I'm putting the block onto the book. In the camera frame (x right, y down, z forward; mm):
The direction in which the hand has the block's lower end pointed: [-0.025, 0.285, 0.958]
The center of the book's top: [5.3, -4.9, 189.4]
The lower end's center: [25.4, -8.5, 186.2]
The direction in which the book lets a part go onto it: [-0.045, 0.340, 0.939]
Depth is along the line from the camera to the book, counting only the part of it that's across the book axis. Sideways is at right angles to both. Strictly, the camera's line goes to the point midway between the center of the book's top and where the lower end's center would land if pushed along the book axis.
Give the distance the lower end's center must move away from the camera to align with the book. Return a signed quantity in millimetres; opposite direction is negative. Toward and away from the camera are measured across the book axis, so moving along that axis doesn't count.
-8.5
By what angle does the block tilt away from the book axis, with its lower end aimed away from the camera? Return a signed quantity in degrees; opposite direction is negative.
+3.6
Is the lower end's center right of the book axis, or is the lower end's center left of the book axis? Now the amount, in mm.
18.1 mm right
